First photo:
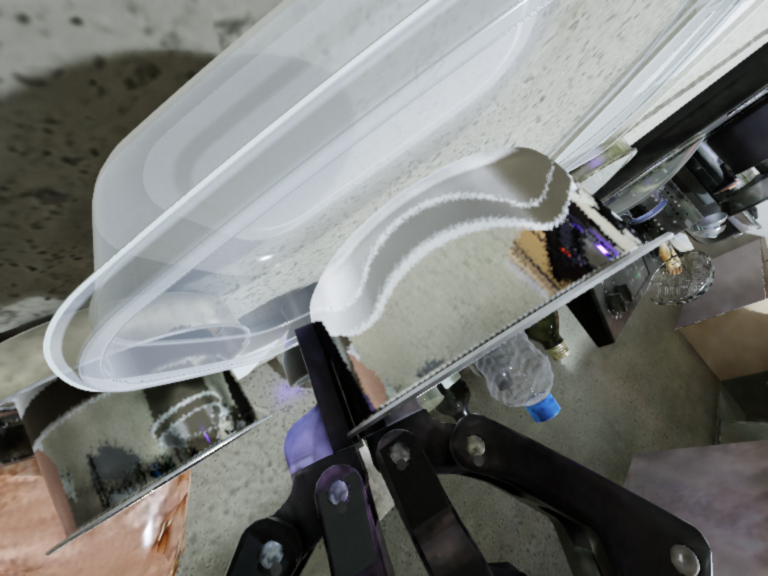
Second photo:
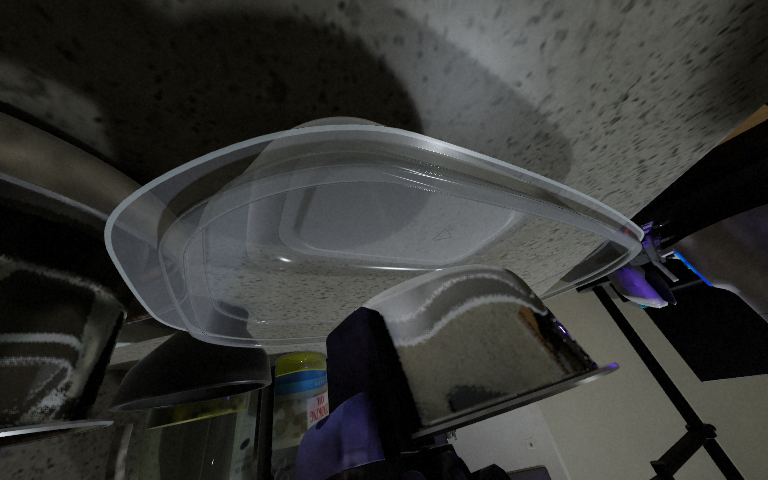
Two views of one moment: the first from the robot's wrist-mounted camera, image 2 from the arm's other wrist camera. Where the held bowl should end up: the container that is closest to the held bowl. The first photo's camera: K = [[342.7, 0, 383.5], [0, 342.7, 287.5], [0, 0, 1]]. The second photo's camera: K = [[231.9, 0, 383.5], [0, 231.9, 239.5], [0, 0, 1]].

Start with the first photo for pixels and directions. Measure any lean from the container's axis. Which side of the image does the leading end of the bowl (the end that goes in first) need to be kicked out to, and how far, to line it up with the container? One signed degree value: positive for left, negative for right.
-2°

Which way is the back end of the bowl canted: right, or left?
It's canted right.

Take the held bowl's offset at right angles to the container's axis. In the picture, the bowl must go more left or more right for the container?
More right

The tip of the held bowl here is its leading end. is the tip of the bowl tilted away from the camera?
yes
